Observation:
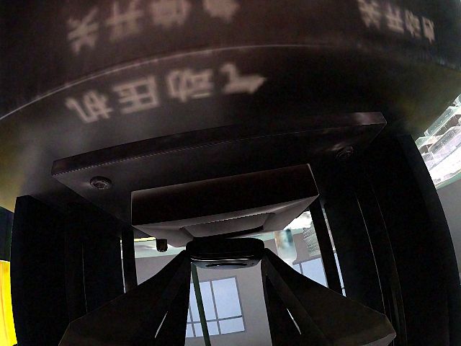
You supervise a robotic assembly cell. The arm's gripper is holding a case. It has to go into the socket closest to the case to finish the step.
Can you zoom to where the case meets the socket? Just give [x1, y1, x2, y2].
[130, 100, 350, 320]
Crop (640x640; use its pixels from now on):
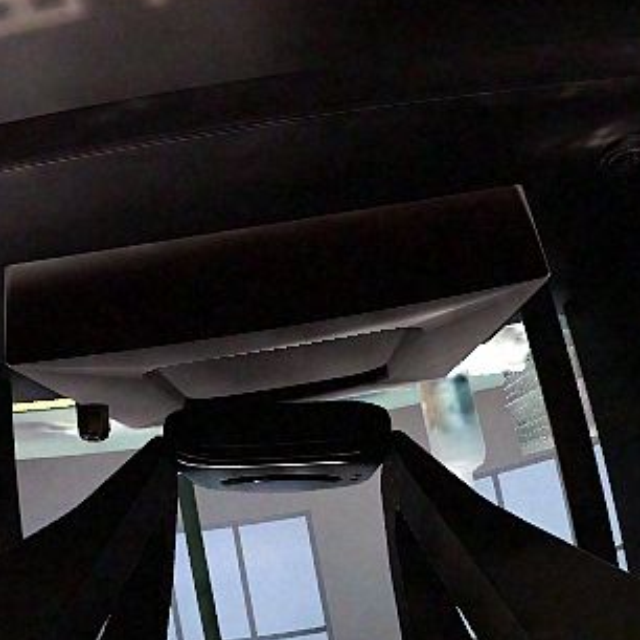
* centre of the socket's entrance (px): x=287, y=379
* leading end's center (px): x=279, y=428
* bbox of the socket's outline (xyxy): [129, 320, 435, 415]
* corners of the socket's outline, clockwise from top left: x=129, y=370, x=435, y=320, x=391, y=381, x=186, y=415
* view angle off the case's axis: 78°
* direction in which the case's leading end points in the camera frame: [-0.04, -0.86, 0.51]
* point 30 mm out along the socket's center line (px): x=314, y=535

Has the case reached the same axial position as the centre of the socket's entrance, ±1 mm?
no
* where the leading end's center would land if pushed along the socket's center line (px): x=271, y=384
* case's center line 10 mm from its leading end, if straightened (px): x=288, y=479

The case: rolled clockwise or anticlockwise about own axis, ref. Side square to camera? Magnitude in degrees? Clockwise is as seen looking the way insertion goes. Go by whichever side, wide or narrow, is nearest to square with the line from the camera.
anticlockwise, 2°

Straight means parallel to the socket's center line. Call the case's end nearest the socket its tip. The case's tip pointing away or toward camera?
away

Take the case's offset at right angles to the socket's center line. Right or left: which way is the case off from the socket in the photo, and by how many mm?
Left, 3.0 mm

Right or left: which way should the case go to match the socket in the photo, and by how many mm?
Right, 3.0 mm

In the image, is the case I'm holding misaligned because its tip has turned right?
Yes

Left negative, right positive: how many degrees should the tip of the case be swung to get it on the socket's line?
-7°
